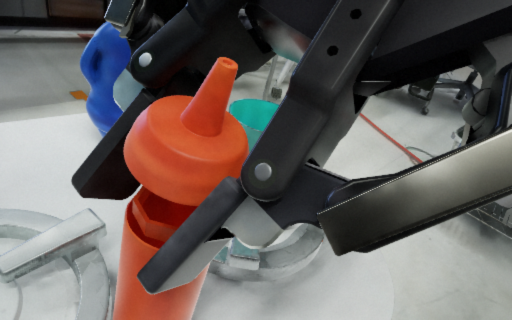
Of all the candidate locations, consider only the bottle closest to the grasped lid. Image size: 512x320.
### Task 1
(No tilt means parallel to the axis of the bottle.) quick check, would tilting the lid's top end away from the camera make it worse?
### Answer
no

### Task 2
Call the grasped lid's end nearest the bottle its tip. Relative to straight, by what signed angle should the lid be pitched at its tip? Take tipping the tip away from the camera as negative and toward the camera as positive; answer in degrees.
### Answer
+7°

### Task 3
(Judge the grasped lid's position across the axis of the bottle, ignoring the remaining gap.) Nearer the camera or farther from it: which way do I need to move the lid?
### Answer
Farther from it.

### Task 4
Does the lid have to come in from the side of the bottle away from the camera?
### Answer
No

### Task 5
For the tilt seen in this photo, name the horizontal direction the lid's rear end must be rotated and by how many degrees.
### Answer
Left, 8°

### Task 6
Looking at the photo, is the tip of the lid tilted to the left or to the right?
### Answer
To the left.

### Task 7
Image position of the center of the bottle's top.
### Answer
(178,199)

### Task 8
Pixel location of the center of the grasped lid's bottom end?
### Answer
(188,158)

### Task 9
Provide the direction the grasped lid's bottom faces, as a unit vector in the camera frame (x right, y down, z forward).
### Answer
[-0.37, 0.71, 0.60]

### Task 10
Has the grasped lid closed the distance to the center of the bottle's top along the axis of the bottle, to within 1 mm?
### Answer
No

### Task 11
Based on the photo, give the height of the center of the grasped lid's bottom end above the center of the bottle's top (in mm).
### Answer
22.4

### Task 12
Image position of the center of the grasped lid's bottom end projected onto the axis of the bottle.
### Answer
(185,145)

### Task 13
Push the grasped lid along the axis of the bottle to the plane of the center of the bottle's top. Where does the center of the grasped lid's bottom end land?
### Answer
(180,213)
